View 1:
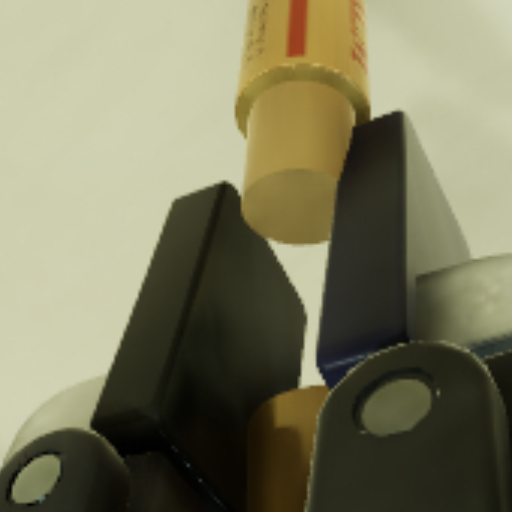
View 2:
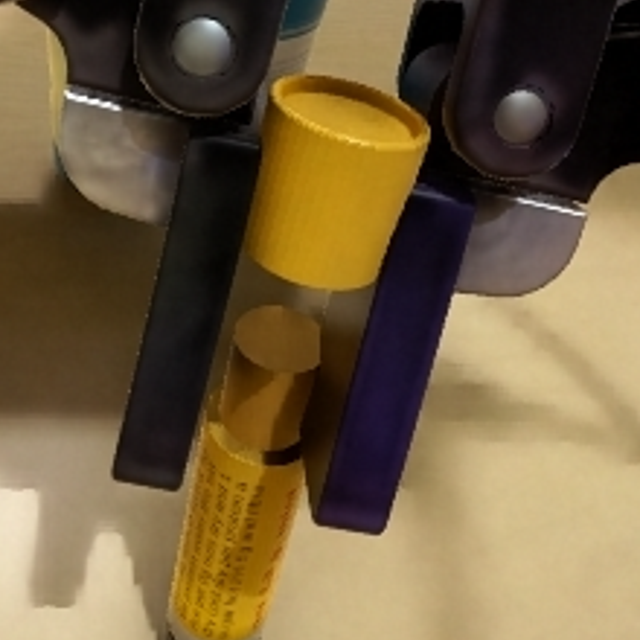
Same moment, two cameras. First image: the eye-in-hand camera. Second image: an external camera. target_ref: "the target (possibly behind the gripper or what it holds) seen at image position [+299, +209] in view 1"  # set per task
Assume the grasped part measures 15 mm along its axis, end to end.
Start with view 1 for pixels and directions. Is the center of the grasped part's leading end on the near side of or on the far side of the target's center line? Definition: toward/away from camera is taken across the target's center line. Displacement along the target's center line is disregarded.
Far side

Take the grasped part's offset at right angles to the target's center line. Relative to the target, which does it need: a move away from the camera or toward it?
toward

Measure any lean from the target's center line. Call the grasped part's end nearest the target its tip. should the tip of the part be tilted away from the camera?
no

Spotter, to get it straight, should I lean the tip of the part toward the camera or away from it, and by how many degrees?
Toward the camera, 4.1°

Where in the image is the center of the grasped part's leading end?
(330, 426)

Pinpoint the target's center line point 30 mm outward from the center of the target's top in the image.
(293, 496)

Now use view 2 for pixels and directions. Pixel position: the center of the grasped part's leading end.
(308, 244)

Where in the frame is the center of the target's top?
(281, 337)

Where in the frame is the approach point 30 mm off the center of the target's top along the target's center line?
(333, 117)

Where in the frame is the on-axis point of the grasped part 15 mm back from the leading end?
(350, 109)

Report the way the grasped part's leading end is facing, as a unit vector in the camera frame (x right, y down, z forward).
[-0.24, 0.89, 0.40]

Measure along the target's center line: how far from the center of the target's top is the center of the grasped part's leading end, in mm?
19.7 mm

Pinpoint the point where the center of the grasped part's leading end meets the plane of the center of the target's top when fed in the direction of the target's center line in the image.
(274, 389)

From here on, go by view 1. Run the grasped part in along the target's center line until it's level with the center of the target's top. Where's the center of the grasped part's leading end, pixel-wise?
(329, 258)

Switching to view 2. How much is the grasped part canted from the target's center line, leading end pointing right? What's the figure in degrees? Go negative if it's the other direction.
-3.2

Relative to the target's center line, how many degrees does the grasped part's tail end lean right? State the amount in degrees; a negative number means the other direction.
3.2

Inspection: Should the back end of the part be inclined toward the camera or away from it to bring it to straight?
The back end should be inclined 3.3° toward the camera.

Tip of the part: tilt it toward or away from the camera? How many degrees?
Away, 3.3°
